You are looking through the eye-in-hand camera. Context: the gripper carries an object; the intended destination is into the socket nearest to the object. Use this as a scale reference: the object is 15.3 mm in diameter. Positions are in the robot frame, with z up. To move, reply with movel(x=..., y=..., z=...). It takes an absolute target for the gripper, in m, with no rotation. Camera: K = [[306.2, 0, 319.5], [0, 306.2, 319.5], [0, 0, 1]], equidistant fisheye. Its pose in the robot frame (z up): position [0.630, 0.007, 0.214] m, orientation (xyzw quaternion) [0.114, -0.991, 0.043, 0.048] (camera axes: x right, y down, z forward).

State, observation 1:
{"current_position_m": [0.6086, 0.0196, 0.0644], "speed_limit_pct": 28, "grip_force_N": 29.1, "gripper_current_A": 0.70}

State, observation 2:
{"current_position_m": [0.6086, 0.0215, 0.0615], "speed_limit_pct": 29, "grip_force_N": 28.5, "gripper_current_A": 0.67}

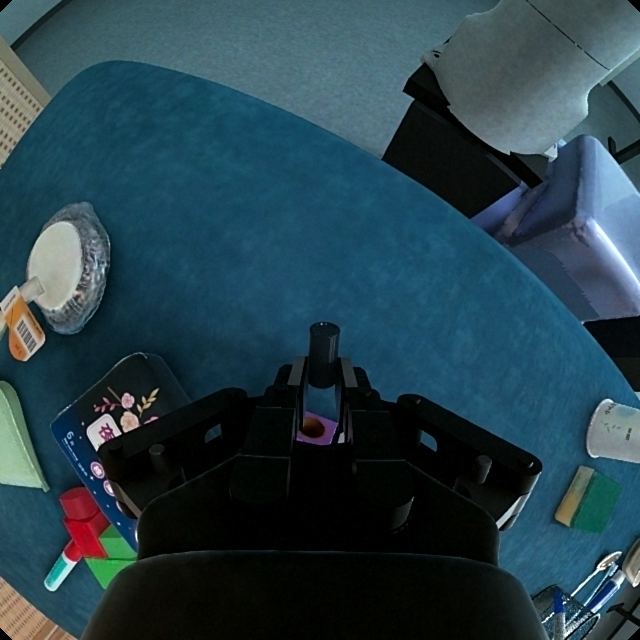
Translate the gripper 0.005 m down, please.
movel(x=0.6086, y=0.0215, z=0.0565)

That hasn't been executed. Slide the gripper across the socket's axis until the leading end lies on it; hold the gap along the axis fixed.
movel(x=0.6056, y=0.0229, z=0.0638)

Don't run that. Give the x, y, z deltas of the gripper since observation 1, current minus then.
[0.0000, 0.0019, -0.0029]

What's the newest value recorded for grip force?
28.5 N
